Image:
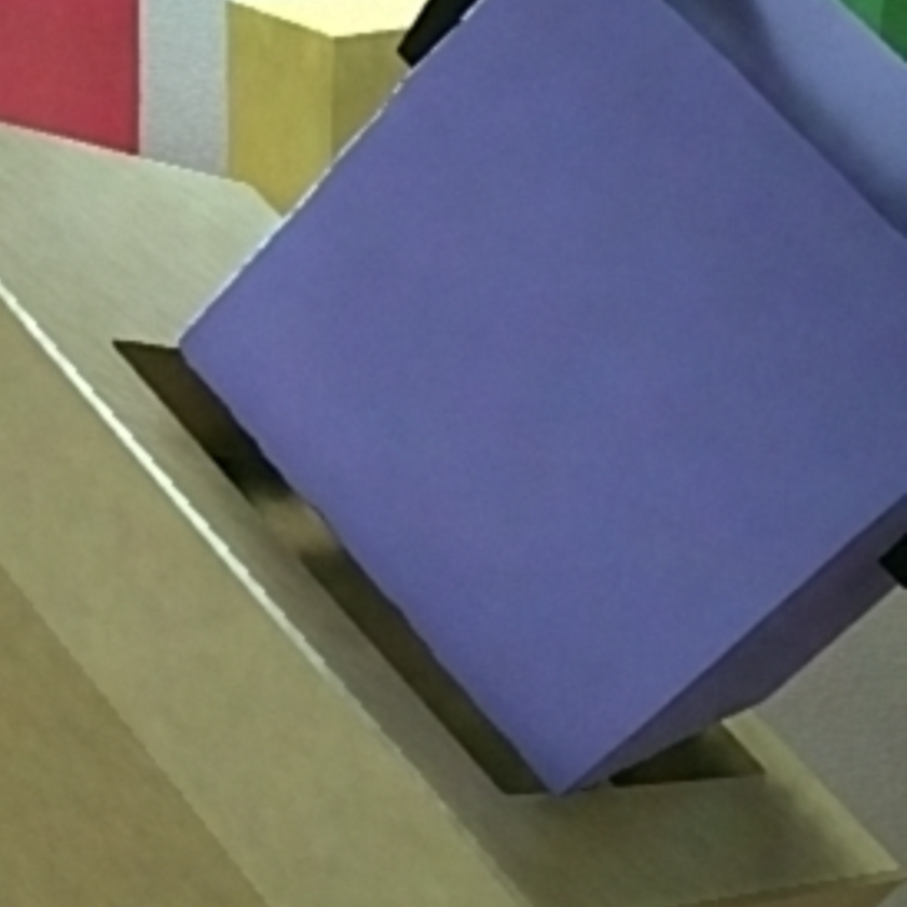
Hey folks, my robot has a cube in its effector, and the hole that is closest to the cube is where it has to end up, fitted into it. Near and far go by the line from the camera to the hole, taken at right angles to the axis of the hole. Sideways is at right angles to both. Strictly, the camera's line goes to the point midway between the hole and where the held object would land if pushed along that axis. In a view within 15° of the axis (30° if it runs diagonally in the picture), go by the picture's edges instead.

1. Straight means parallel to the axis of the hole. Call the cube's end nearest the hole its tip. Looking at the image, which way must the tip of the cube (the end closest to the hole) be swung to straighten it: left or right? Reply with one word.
right

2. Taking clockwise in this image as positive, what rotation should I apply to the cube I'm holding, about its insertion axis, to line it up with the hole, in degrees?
+8.4°

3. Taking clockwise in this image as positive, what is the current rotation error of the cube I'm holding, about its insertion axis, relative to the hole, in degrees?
-8.4°

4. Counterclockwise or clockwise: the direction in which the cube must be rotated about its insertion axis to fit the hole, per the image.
clockwise

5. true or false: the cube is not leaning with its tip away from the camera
false
